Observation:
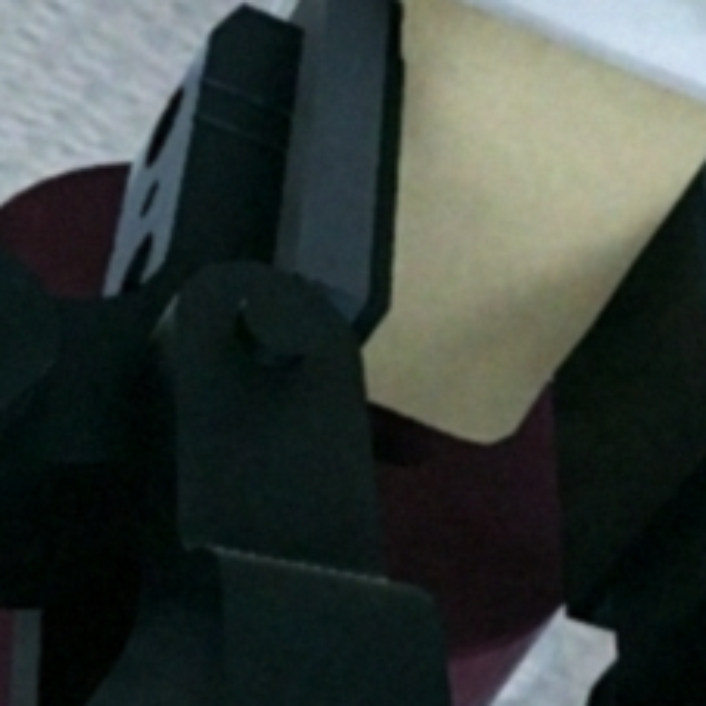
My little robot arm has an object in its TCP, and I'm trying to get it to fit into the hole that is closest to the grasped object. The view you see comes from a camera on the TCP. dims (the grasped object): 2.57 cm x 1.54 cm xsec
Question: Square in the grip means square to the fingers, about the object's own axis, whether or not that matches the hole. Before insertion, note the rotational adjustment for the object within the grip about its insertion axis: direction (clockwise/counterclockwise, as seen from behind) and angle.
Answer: Counterclockwise, 2°

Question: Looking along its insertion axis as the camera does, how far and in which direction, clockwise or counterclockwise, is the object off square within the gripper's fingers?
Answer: It's 2° clockwise off square in the fingers.

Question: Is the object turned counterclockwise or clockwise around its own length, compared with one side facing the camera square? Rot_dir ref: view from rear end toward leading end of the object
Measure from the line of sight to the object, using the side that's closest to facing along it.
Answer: counterclockwise

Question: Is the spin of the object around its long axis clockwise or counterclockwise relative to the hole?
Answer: clockwise

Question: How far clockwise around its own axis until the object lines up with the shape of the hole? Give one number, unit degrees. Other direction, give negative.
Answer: -9

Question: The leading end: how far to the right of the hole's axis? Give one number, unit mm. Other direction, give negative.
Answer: 4.2

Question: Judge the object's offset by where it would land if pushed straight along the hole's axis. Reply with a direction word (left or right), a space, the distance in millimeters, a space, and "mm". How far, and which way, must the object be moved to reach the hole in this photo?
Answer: left 4.2 mm

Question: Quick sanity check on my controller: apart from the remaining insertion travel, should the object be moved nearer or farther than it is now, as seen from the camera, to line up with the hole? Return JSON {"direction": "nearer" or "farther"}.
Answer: {"direction": "farther"}

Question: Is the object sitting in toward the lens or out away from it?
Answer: in

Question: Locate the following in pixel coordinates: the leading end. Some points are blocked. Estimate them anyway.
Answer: [372, 353]

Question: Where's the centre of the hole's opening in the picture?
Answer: [297, 383]

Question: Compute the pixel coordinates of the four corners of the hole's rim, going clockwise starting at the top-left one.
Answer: [155, 289], [414, 356], [440, 475], [164, 413]

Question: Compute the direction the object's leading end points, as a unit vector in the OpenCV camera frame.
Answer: [-0.52, 0.76, 0.39]

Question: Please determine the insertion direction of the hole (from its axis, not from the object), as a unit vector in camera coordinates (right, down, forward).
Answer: [-0.51, 0.77, 0.38]

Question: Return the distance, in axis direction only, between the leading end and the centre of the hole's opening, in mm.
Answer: 13.5 mm

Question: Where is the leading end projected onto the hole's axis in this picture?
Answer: [364, 273]

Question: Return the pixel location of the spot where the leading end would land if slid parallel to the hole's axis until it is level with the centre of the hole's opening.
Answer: [302, 465]
